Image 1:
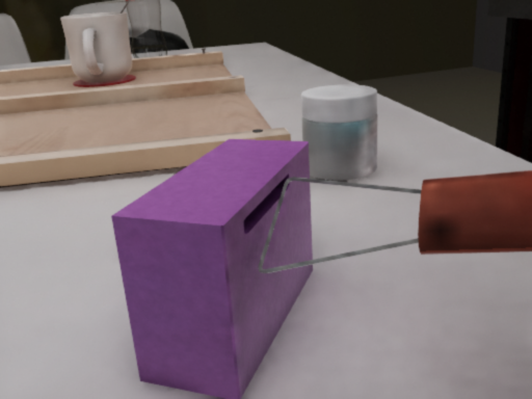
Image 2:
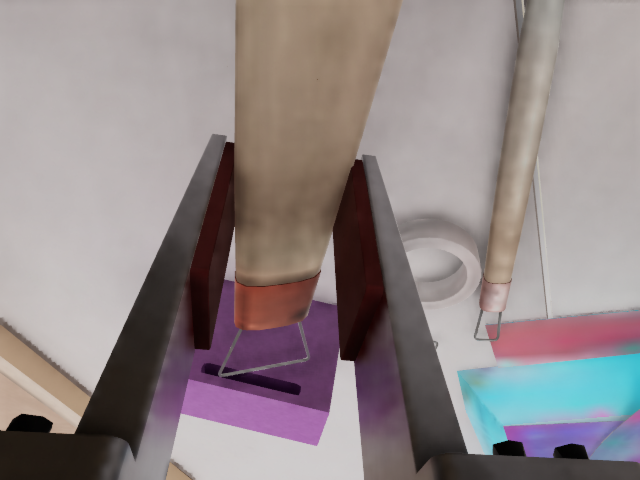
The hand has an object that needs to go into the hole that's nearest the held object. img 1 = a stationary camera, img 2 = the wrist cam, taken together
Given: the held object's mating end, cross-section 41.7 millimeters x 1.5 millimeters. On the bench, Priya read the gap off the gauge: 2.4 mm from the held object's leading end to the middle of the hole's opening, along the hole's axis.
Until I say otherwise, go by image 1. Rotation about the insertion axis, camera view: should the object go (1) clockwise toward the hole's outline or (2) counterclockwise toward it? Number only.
1
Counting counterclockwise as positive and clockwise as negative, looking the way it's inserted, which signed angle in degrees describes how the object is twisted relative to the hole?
26°
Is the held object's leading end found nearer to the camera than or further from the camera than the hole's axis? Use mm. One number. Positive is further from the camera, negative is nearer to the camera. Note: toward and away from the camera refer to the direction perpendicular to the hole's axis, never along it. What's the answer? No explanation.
-2.3
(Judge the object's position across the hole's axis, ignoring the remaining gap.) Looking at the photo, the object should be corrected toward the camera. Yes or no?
No
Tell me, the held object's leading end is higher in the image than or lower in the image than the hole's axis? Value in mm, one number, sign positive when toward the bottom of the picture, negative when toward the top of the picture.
6.7
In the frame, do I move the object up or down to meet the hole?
up
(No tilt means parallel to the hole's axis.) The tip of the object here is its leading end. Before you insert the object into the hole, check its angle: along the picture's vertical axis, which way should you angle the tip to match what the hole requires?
Up
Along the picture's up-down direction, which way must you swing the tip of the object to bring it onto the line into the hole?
Upward
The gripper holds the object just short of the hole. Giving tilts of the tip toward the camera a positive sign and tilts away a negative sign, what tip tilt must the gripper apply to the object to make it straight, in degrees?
+6°
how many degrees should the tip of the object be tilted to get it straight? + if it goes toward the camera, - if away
+6°
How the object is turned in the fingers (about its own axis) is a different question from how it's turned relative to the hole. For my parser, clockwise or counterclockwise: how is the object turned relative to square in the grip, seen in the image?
counterclockwise
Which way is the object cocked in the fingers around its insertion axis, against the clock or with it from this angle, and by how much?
Against the clock, 15°
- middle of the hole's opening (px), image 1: x=269, y=201
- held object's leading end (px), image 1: x=272, y=222
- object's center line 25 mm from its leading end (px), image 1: x=345, y=218
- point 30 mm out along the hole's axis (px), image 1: x=357, y=208
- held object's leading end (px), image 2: x=265, y=368
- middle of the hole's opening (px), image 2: x=251, y=378
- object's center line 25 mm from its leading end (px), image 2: x=268, y=345
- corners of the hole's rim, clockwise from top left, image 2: x=204, y=361, x=302, y=385, x=299, y=396, x=199, y=372
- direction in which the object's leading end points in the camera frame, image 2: [-0.16, 0.61, 0.78]
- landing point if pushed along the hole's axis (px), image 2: x=264, y=370
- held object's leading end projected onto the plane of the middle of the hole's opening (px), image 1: x=265, y=221
